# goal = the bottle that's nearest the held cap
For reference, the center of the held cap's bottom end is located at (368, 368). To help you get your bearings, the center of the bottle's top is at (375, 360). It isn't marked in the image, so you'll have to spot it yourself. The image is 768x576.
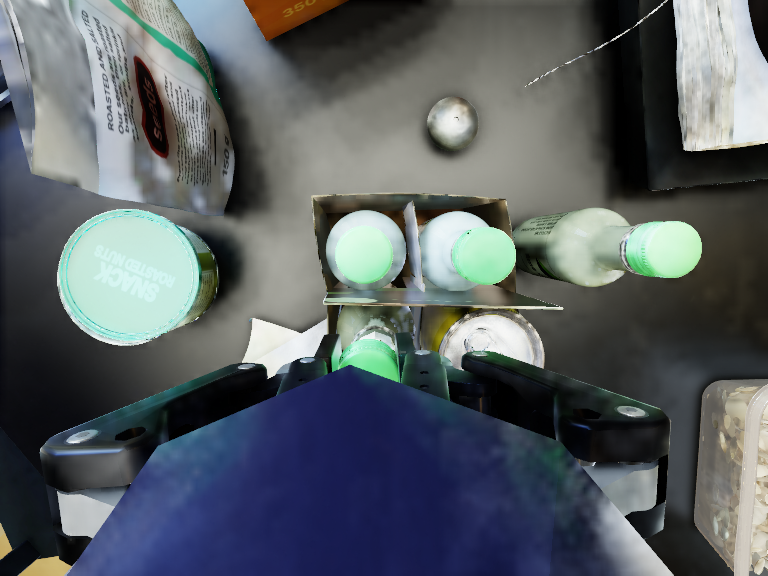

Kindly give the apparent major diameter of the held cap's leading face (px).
61

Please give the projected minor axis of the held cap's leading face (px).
59

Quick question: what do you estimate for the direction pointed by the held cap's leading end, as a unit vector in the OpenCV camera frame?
[-0.03, -0.11, 0.99]

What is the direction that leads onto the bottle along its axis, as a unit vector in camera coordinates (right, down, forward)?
[-0.02, -0.11, 0.99]

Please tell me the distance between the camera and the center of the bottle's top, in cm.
19.1 cm

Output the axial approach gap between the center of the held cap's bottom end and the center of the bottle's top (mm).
12.8

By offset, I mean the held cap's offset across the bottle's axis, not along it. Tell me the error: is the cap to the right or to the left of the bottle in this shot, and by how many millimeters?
To the left, 3.0 millimeters

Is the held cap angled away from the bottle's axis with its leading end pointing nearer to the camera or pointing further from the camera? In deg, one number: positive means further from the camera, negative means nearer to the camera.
0
